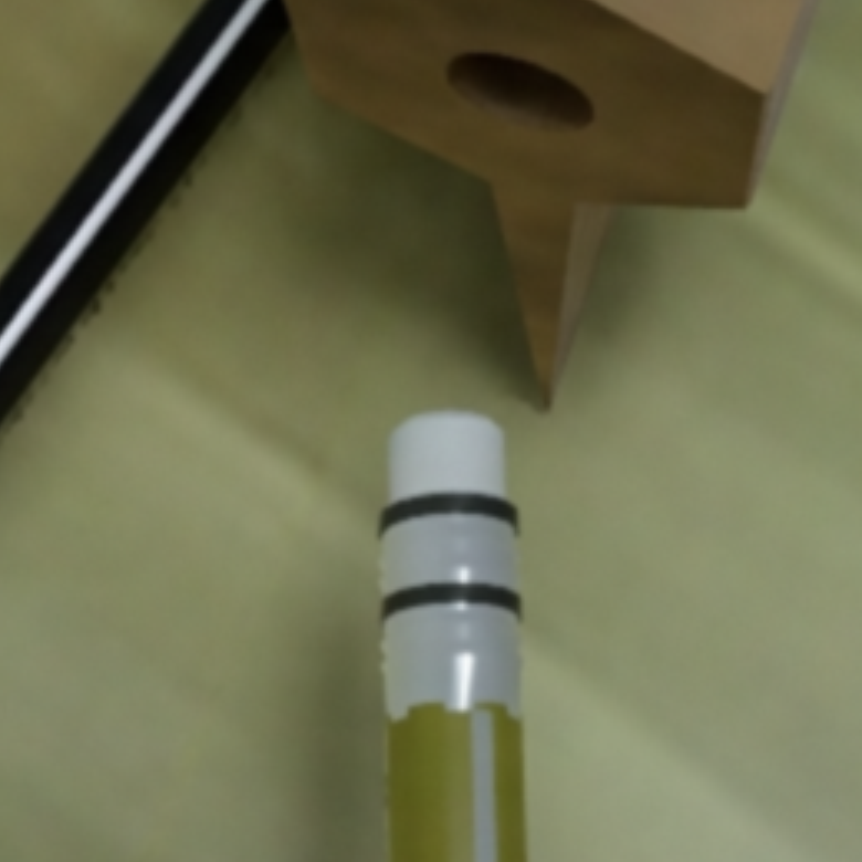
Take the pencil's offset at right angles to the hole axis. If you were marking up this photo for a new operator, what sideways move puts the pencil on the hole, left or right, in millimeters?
Left, 2.2 mm
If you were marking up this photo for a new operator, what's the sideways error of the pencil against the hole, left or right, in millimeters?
Right, 2.2 mm
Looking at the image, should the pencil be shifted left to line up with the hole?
Yes
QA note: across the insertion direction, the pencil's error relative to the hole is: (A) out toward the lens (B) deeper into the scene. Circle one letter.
B
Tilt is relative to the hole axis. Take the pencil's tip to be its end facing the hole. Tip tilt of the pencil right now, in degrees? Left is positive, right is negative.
+19°
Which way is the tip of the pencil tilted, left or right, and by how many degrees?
Left, 19 degrees
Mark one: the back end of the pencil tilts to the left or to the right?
right
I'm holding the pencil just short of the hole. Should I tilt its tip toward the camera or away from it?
Toward the camera.
